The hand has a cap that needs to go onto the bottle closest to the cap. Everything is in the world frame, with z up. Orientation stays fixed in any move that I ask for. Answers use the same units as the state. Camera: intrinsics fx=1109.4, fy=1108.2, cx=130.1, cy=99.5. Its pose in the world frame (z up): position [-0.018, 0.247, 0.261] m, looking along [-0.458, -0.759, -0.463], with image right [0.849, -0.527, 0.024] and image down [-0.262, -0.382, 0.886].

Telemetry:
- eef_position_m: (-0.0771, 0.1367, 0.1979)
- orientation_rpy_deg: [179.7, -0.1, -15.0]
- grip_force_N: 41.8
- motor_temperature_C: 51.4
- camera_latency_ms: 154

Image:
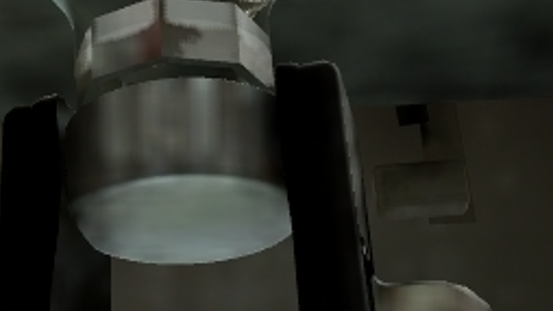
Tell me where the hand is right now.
(-0.0771, 0.1367, 0.1979)

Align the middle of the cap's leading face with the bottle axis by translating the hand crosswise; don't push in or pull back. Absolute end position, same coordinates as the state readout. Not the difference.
(-0.0764, 0.1395, 0.1979)
